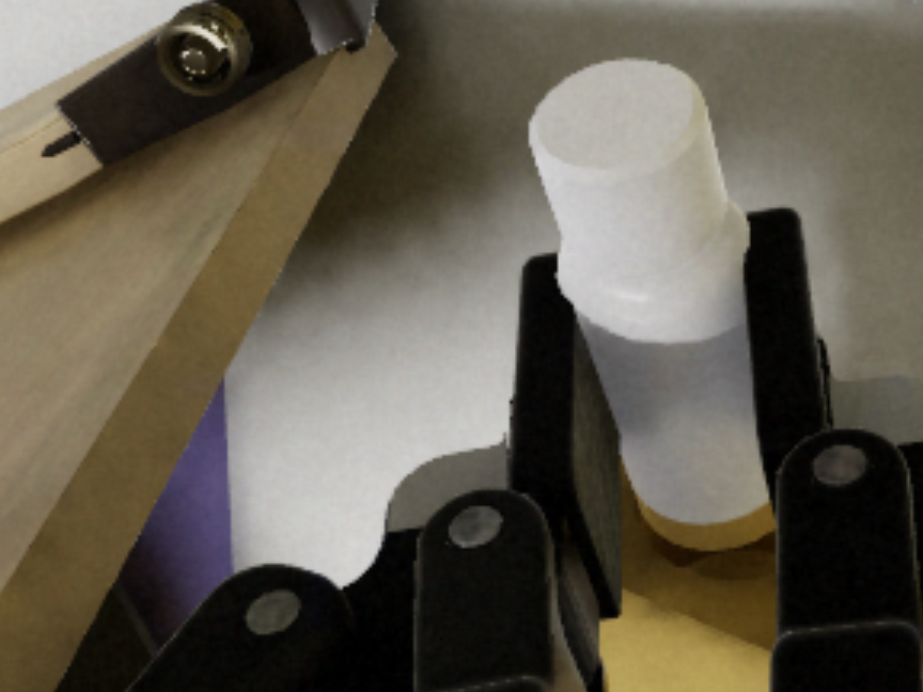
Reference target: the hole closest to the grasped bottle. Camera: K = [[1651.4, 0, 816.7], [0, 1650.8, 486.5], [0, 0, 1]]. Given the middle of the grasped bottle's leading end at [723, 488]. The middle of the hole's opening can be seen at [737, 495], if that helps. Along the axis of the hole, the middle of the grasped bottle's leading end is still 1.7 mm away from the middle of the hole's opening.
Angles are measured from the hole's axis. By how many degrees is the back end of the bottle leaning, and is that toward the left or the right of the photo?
8°, toward the left.

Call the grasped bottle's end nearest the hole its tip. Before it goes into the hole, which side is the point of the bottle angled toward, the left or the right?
It's angled toward the right.

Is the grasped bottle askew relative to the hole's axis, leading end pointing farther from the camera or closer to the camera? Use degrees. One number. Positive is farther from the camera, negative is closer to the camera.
2

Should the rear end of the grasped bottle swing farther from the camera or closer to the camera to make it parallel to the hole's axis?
Farther

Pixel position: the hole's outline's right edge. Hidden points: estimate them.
[841, 489]

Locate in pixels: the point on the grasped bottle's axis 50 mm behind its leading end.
[642, 208]

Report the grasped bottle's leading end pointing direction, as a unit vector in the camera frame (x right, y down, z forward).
[0.12, 0.58, 0.80]

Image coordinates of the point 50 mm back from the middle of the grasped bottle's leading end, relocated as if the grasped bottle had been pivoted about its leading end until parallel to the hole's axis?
[705, 190]

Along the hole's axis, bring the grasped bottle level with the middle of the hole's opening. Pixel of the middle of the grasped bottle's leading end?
[723, 497]
